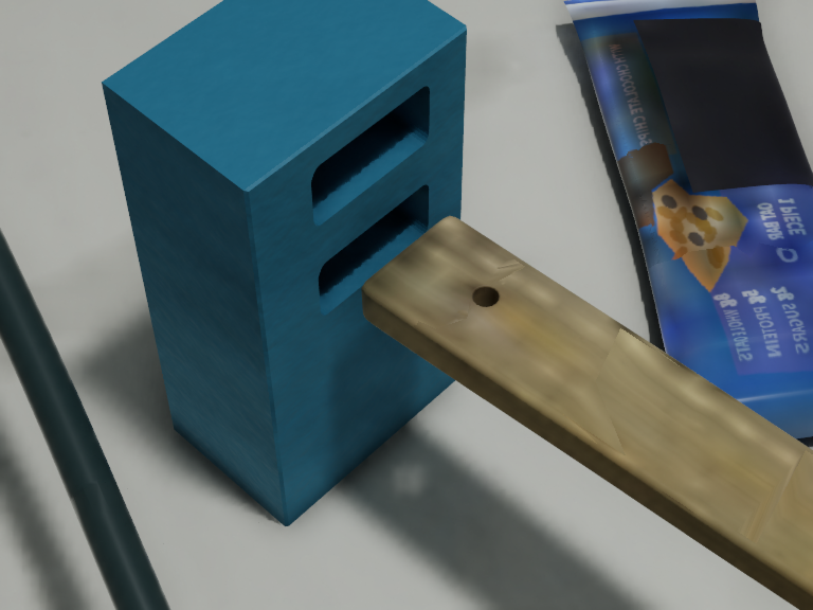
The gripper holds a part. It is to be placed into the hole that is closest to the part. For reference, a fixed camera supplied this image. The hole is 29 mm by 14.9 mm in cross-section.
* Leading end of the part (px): (403, 263)
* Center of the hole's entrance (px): (375, 249)
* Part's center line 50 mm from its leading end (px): (619, 413)
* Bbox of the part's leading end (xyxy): [357, 209, 447, 317]
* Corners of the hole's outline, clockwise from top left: (317, 268), (428, 180), (428, 232), (321, 319)
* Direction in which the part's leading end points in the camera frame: [-0.73, -0.52, 0.44]
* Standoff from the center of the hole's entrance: 7.3 mm
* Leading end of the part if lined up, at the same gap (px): (403, 271)
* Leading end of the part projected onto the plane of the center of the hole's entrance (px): (375, 241)
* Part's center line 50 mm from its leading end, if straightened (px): (615, 421)

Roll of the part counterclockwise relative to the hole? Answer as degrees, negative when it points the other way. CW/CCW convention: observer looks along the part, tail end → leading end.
-0.4

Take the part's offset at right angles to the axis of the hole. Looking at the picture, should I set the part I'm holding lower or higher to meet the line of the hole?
lower

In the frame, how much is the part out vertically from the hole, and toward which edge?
1.2 mm, toward the top edge

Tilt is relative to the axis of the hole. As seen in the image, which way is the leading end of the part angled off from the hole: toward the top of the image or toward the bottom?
bottom

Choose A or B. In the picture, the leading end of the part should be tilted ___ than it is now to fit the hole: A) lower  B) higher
B

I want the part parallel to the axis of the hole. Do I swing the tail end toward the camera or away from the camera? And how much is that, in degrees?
Away, 1.0 deg

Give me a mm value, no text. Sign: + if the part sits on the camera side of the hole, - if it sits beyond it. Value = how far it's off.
1.8

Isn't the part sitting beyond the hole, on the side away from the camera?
No
